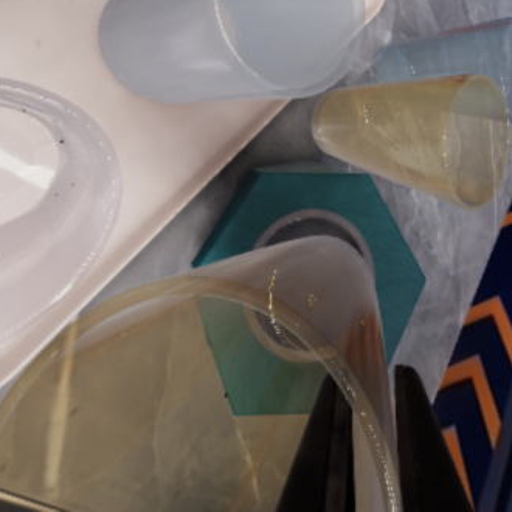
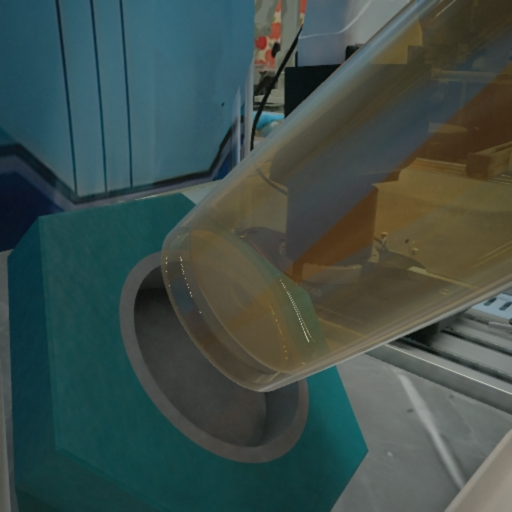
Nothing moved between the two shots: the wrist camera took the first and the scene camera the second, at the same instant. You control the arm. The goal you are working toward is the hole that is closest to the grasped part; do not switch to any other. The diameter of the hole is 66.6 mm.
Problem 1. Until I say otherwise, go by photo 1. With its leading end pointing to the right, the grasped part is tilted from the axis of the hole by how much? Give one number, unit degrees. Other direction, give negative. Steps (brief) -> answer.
Leading end at (321, 294)
50 mm back along its center line: (297, 333)
If it were straight, that would be at (316, 320)
The difference has a component of 18.4 px to the left
At about 2.43 px/mm, that's 18.4 / 2.43 = 7.6 mm
Its tail end leans asin(7.6 / 50) = 9° that way, so its leading end points to the right
Answer: 9
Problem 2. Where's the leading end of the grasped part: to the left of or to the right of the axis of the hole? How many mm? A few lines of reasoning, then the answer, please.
Leading end at (321, 294), hole at (309, 280)
Gap along the axis ≈ 9.6 mm
Pushed straight in, it lands at (322, 290)
Its miss has a component of 13.0 px to the right
Scale that way ≈ 1.75 px/mm
Offset = 13.0 / 1.75 = 7.4 mm
Answer: Right, 7.4 mm
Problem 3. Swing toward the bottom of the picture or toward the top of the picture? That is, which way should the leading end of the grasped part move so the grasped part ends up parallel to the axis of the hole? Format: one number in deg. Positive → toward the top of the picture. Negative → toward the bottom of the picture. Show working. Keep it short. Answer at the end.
Leading end at (321, 294)
50 mm back along its center line: (297, 333)
If it were straight, that would be at (316, 320)
The difference has a component of 14.0 px toward the bottom of the picture
At about 2.92 px/mm, that's 14.0 / 2.92 = 4.8 mm
Its tail end leans asin(4.8 / 50) = 6° that way, so its leading end points toward the top of the picture
Answer: -6
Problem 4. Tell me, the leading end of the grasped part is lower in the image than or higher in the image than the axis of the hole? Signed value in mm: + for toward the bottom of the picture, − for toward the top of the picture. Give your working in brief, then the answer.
Leading end at (321, 294), hole at (309, 280)
Gap along the axis ≈ 9.6 mm
Pushed straight in, it lands at (322, 290)
Its miss has a component of 11.0 px toward the bottom of the picture
Scale that way ≈ 2.02 px/mm
Offset = 11.0 / 2.02 = 5.4 mm
Answer: 5.4
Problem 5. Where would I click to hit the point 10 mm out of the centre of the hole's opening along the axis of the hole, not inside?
(308, 283)
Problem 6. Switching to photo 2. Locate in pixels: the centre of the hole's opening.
(223, 346)
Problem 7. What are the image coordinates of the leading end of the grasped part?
(227, 306)
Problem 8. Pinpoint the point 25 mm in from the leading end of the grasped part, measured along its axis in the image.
(289, 265)
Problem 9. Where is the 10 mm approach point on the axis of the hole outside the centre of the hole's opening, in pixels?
(243, 330)
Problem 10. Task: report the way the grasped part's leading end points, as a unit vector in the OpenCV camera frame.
[-0.77, 0.53, 0.37]
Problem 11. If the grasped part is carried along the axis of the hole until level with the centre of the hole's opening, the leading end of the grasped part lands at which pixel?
(208, 322)
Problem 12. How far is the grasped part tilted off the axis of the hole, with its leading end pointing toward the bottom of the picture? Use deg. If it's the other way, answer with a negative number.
-6
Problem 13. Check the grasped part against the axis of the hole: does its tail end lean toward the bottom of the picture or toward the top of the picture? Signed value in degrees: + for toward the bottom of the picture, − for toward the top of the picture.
6
